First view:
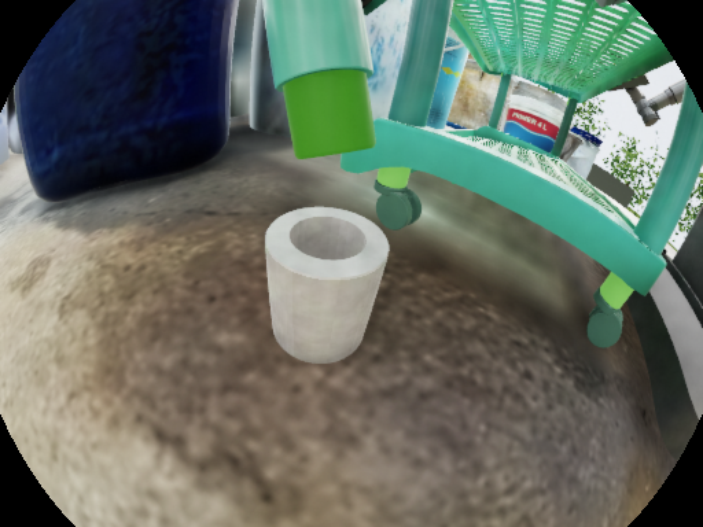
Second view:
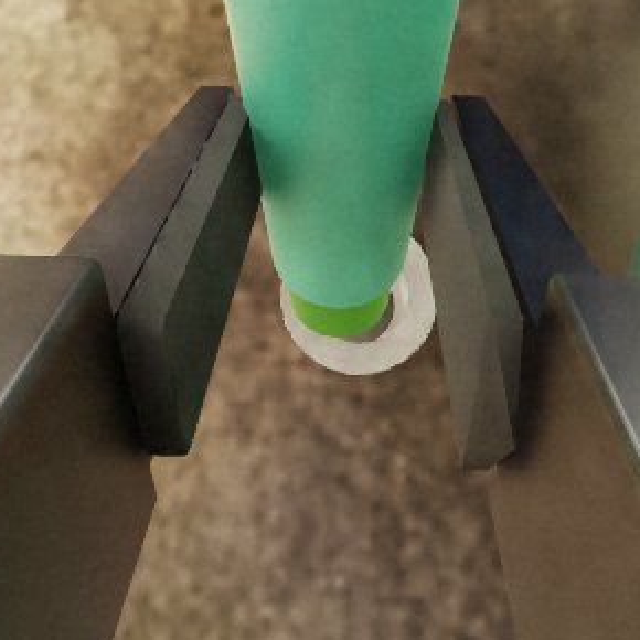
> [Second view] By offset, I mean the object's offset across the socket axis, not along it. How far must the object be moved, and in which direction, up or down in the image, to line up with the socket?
2 mm up

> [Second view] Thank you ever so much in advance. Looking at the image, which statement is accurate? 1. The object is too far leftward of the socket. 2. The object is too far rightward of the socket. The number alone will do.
1

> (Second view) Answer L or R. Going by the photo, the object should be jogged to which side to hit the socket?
R

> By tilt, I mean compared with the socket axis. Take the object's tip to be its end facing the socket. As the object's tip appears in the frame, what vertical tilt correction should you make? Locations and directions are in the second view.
Tip tilted up

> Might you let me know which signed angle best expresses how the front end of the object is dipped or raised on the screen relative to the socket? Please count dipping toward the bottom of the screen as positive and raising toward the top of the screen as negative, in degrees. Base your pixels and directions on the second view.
+20°

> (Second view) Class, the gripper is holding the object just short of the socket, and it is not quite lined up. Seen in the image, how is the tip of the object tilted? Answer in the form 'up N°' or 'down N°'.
down 20°
